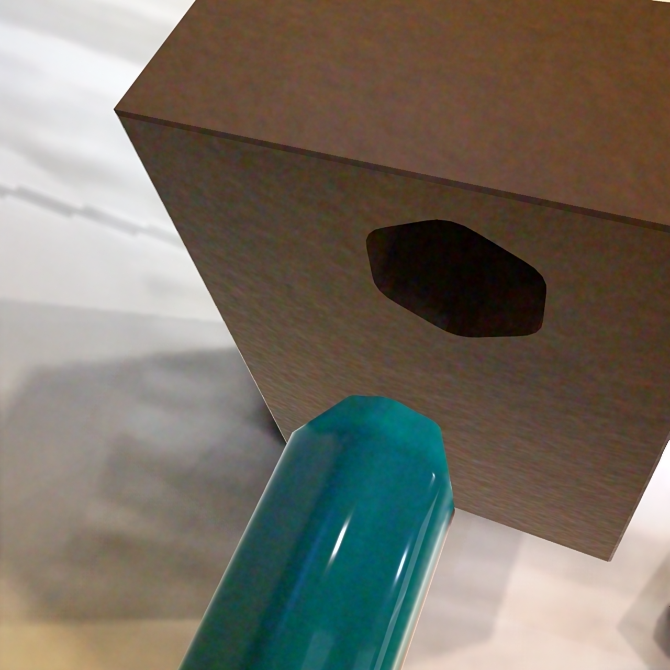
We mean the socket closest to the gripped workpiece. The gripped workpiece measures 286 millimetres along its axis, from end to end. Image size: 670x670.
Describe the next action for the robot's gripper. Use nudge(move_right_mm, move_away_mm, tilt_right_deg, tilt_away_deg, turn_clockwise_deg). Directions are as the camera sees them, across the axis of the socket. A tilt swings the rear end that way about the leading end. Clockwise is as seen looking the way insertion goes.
nudge(0.1, 0.0, -1, -2, 0)
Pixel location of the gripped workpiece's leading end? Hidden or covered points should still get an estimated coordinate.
[397, 413]
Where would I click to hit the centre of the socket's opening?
[453, 284]
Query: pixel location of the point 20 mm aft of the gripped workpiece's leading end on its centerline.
[332, 574]
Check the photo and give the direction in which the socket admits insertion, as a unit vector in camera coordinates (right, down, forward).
[0.40, -0.81, 0.43]
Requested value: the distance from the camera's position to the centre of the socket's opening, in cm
10.3 cm
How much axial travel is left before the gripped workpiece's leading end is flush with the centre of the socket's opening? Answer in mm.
19.6 mm
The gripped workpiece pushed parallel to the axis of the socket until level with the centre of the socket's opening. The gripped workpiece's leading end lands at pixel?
[453, 283]
